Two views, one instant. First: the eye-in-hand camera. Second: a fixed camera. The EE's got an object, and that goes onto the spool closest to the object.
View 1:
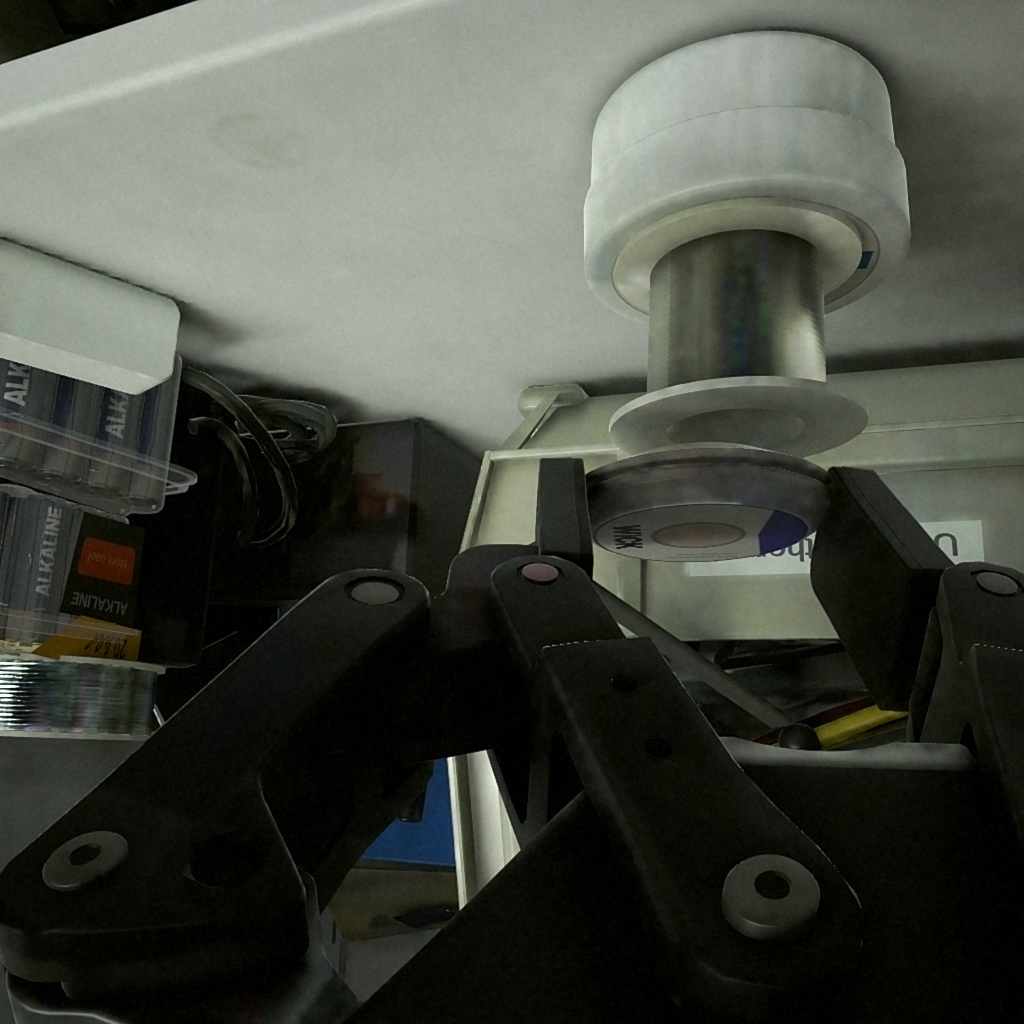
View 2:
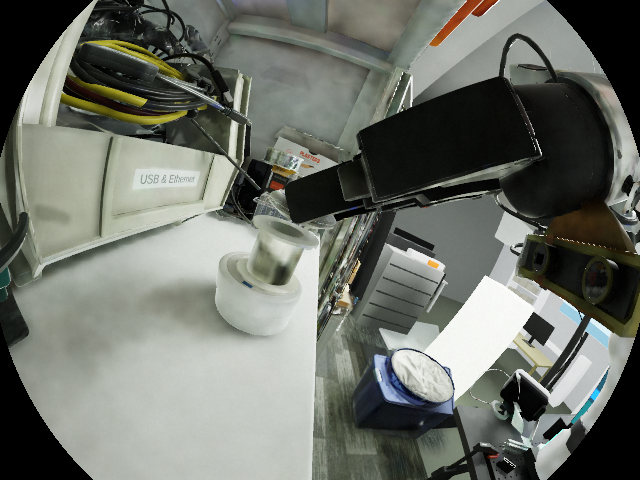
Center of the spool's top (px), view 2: x=286, y=228
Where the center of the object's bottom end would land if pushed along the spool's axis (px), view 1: x=697, y=427
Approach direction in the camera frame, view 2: [-0.38, 0.90, 0.23]
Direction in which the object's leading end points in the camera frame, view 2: [-0.43, 0.86, 0.27]

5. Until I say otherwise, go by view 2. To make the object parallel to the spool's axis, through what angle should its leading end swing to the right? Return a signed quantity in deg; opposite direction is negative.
3
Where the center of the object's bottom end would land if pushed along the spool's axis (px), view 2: x=294, y=229
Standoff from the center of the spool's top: 8 mm
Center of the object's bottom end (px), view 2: x=298, y=218

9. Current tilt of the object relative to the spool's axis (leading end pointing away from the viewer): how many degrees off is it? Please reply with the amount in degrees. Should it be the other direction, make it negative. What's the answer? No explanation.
3
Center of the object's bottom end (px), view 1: x=697, y=470
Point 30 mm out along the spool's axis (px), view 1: x=737, y=605

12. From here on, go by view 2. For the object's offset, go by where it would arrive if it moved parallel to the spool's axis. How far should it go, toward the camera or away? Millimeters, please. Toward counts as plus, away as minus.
+5 mm
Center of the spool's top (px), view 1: x=735, y=432
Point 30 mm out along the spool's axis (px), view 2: x=304, y=181
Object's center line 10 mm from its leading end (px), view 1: x=700, y=527
